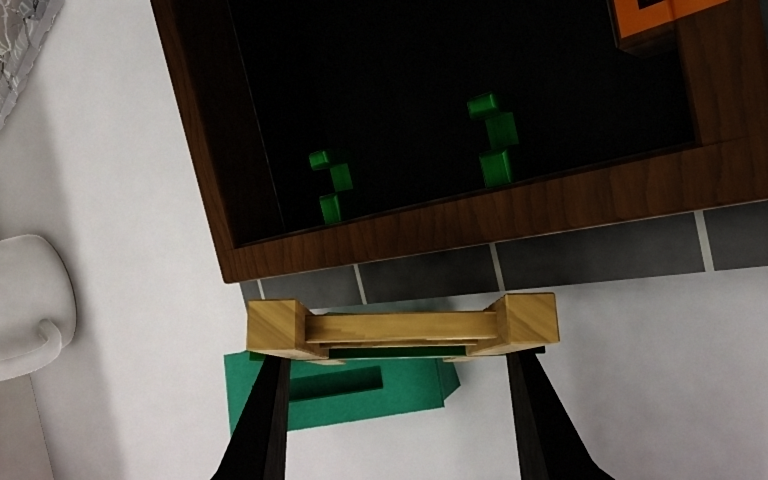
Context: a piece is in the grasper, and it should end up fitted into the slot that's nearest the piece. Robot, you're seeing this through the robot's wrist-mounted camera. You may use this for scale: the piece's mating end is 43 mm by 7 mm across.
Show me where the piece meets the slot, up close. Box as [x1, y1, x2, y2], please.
[130, 20, 590, 480]
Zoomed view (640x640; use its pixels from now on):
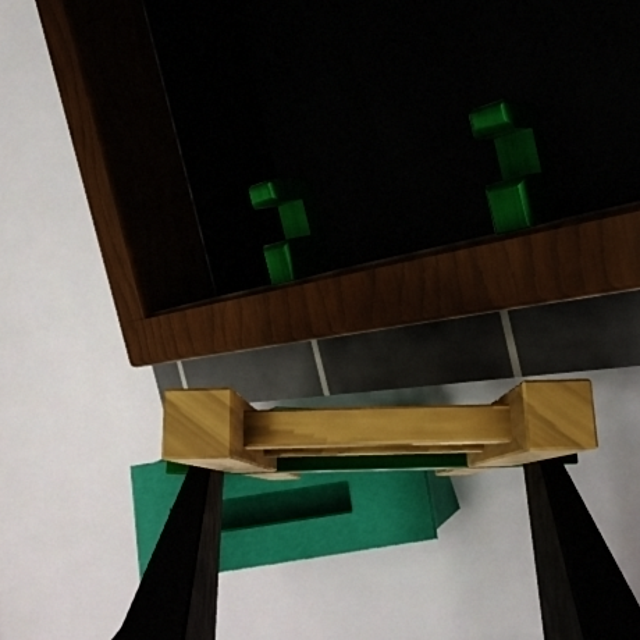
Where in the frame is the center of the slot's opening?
(260, 510)
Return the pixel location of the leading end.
(367, 460)
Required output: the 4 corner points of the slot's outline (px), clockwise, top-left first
(169, 507), (348, 480), (352, 512), (172, 540)
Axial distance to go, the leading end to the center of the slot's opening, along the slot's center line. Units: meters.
Unclear from nearly end-on: about 0.0050 to 0.0240 m. A side view would help.
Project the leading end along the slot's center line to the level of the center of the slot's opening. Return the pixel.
(366, 460)
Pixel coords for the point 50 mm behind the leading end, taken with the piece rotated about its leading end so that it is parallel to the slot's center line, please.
(369, 461)
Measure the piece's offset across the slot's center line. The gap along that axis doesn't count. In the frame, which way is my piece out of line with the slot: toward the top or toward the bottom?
top
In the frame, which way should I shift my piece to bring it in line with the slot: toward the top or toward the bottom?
bottom
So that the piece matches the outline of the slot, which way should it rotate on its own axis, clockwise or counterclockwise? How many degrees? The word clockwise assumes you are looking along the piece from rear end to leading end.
Counterclockwise, 7.1°
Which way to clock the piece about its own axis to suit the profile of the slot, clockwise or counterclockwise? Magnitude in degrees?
Counterclockwise, 7.1°
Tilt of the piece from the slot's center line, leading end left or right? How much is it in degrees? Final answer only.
Left, 0.3°
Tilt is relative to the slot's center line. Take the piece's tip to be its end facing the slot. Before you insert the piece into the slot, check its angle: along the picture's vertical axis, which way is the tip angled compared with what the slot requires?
Down
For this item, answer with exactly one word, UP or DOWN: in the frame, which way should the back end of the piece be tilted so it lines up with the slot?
DOWN
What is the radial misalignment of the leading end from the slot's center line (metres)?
0.0282 m
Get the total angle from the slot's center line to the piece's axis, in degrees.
2.7°
